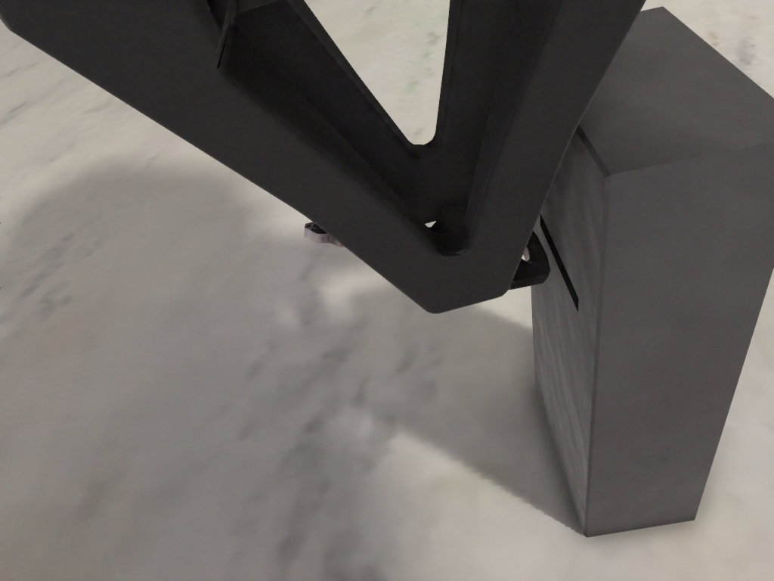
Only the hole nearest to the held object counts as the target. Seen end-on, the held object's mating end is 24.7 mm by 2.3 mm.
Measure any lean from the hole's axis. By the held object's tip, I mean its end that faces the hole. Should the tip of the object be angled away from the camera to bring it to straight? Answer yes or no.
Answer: no

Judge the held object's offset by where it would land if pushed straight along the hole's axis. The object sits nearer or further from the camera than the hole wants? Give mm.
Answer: Further, 1.7 mm.

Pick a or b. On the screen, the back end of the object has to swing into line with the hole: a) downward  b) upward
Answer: a

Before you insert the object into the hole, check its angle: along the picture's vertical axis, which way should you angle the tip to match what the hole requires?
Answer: Up

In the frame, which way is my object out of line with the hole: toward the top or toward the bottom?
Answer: top

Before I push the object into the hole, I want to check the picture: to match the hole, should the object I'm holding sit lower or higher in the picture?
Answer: lower

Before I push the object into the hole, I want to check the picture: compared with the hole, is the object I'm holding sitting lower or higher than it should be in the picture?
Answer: higher
